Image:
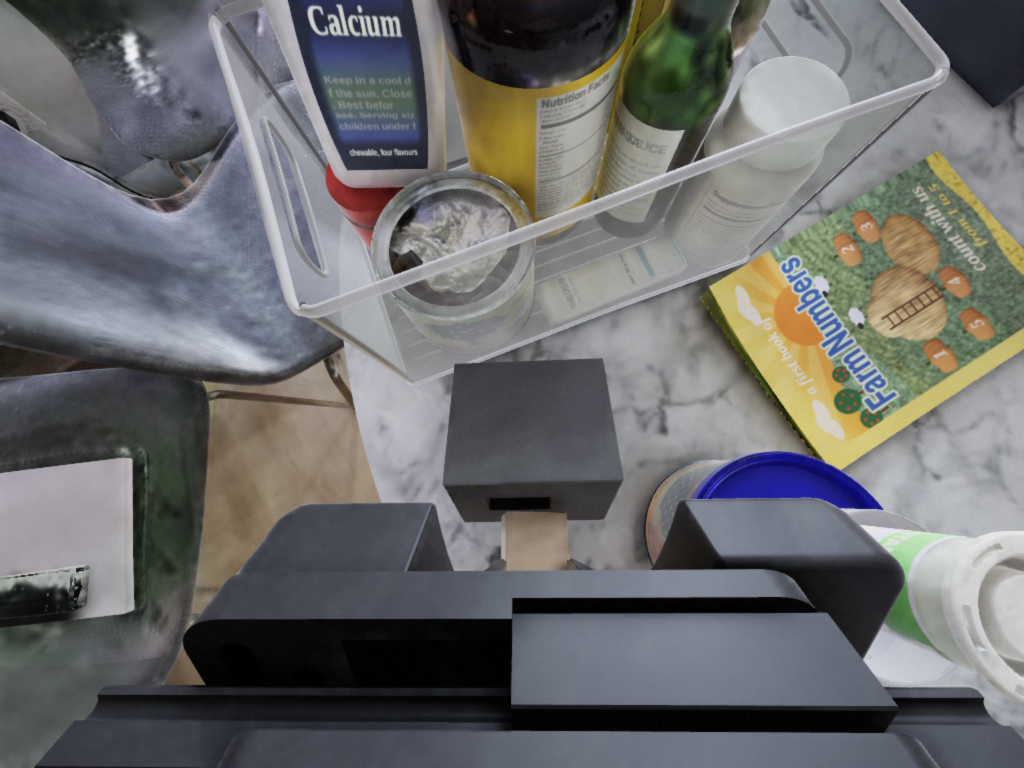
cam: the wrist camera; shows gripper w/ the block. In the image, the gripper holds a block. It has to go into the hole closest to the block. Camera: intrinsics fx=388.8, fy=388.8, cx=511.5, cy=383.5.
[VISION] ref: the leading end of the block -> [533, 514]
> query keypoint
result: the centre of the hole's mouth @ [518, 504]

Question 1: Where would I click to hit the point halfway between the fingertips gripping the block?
[533, 568]
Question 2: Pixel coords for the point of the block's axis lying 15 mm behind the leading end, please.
[534, 553]
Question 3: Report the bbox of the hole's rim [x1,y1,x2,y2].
[485, 497, 551, 510]
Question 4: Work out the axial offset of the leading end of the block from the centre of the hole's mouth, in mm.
4.2 mm
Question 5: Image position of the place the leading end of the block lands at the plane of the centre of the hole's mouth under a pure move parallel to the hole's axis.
[532, 504]
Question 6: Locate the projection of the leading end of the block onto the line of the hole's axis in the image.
[519, 514]
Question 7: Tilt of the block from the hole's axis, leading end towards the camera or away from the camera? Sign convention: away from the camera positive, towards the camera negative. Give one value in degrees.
-8
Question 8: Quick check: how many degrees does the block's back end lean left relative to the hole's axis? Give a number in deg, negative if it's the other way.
0
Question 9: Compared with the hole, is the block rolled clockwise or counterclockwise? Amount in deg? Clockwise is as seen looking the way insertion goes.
Clockwise, 12°
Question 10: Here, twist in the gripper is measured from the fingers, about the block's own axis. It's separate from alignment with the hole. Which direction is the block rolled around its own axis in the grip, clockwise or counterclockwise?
Clockwise
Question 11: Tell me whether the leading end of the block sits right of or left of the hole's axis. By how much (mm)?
Right, 5.8 mm
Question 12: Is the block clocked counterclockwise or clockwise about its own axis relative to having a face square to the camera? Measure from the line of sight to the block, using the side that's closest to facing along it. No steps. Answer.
Clockwise
